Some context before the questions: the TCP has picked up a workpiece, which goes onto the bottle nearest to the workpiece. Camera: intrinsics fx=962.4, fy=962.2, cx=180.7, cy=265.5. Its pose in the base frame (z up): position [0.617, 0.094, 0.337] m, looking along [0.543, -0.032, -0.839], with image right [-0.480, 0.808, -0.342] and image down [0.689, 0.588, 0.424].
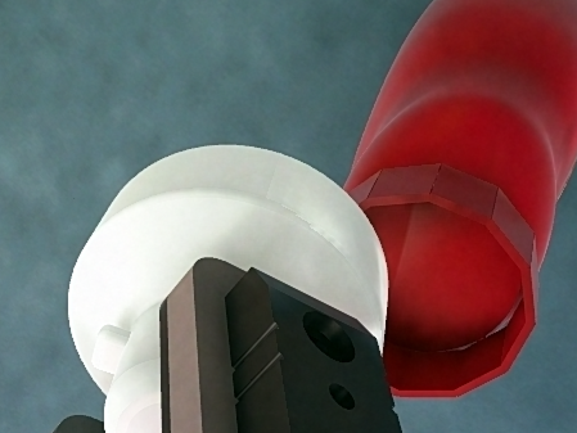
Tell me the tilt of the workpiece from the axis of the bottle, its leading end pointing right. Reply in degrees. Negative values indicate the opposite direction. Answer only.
-8
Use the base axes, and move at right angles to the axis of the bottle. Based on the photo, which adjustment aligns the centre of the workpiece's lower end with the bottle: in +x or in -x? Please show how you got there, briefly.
Move right ≈ 24.8 mm, along [-0.22, 0.98, 0.00]
Move away from the camera ≈ 1.3 mm, along [0.98, 0.22, 0.00]
x: 24.8 × -0.22 + 1.3 × 0.98 = -4.2 mm
So: -x
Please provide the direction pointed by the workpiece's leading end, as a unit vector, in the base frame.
[-0.01, -0.14, -0.99]
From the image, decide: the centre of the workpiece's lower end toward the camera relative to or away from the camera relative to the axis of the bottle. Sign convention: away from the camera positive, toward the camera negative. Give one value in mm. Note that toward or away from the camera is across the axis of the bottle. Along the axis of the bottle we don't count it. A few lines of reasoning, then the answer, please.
Leading end at (238, 278), bottle at (413, 301)
Gap along the axis ≈ 18.2 mm
Pushed straight on, it lands at (272, 228)
Its miss has a component of 7.3 px toward the camera
Scale that way ≈ 5.64 px/mm
Offset = 7.3 / 5.64 = 1.3 mm
So: -1.3
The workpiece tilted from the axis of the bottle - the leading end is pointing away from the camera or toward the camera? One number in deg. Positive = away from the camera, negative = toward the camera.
-2
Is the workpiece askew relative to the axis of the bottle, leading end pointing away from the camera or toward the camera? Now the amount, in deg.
Toward, 2 degrees
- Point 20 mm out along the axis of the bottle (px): (393, 367)
